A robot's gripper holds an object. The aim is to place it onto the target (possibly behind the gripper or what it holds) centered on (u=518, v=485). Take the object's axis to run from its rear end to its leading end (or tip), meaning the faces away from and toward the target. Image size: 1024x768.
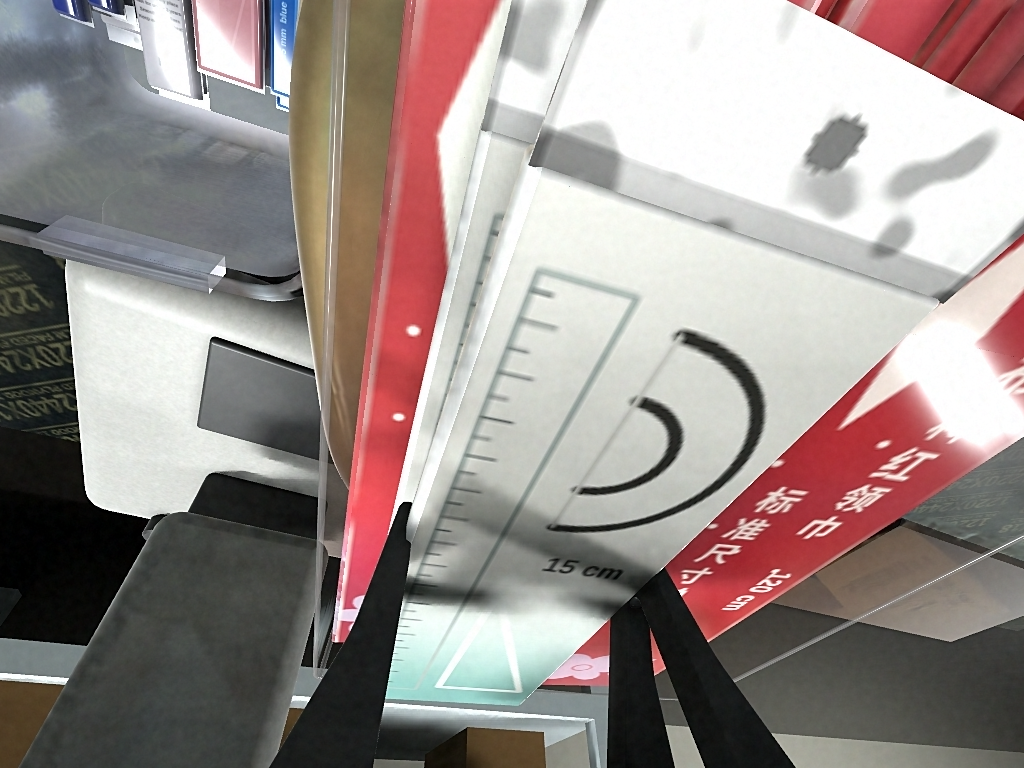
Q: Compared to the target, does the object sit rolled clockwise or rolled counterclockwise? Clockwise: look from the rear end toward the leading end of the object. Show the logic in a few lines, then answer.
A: Across its leading end, its midline runs from (401, 536) to (628, 566)
Matched to the target, that would run from (400, 538) to (629, 564)
So it's rolled about 2° clockwise
Final answer: clockwise
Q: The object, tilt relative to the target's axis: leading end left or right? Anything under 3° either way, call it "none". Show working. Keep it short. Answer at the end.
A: Leading end at (521, 552)
10 mm back along its center line: (523, 589)
If it were straight, that would be at (523, 590)
The difference has a component of 0.5 px right
At about 4.0 px/mm, that's 0.5 / 4.0 = 0.1 mm
Its rear end leans asin(0.1 / 10) = 1° that way, so its leading end points left
Final answer: none
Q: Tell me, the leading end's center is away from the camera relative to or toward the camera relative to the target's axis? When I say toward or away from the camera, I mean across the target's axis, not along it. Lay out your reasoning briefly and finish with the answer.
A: Leading end at (521, 552), target at (518, 485)
Gap along the axis ≈ 15.5 mm
Pushed straight on, it lands at (519, 501)
Its miss has a component of 16.3 px away from the camera
Scale that way ≈ 1.99 px/mm
Offset = 16.3 / 1.99 = 8.2 mm
Final answer: away
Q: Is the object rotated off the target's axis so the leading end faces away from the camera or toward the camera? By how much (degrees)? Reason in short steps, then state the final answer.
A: If it were straight, the object would be seen about 63° from end-on
It's seen about 61° from end-on
Its rear end leans 63 - 61 = 2° toward the camera, so its leading end points away from the camera
Final answer: away, 2°
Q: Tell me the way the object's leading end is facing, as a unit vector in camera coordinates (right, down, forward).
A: [-0.04, -0.66, 0.75]
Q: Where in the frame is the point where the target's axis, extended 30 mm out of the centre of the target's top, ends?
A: (523, 594)
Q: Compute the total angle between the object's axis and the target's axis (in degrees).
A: 2°
